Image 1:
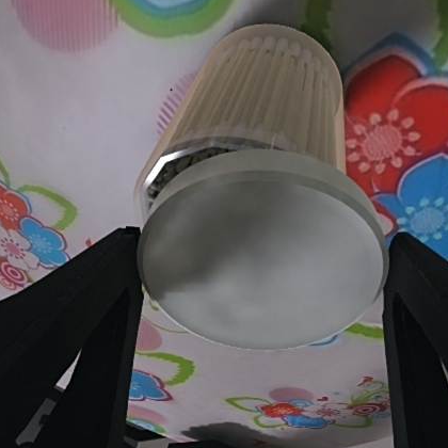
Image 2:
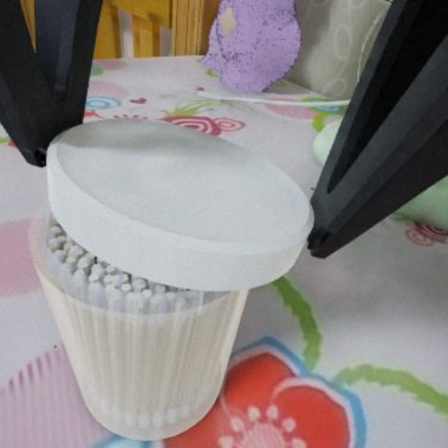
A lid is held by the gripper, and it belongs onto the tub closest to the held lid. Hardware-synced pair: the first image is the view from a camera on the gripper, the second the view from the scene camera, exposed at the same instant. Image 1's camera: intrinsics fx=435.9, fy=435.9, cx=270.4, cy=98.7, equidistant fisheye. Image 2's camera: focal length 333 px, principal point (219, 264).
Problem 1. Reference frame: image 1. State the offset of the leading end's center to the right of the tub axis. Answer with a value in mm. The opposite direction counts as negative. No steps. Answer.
7.5
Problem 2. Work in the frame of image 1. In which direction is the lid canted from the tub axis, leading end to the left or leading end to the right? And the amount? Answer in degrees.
6° left
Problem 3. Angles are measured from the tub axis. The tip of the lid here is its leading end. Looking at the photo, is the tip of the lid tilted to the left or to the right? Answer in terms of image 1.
To the left.
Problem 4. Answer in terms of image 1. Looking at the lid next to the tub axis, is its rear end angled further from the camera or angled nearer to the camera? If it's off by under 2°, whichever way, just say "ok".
nearer
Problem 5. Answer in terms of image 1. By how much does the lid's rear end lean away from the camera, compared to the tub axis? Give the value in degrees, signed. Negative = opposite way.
-8
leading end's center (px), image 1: (263, 253)
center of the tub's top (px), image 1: (236, 227)
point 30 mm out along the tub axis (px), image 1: (211, 332)
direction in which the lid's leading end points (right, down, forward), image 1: [0.00, -0.37, 0.93]
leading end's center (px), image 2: (184, 205)
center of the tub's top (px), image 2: (153, 221)
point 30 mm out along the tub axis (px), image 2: (152, 88)
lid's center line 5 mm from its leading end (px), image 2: (189, 185)
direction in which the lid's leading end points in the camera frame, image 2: [-0.27, 0.76, 0.60]
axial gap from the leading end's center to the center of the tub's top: 6.9 mm
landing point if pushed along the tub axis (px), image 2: (182, 229)
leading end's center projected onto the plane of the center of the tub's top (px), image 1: (267, 232)
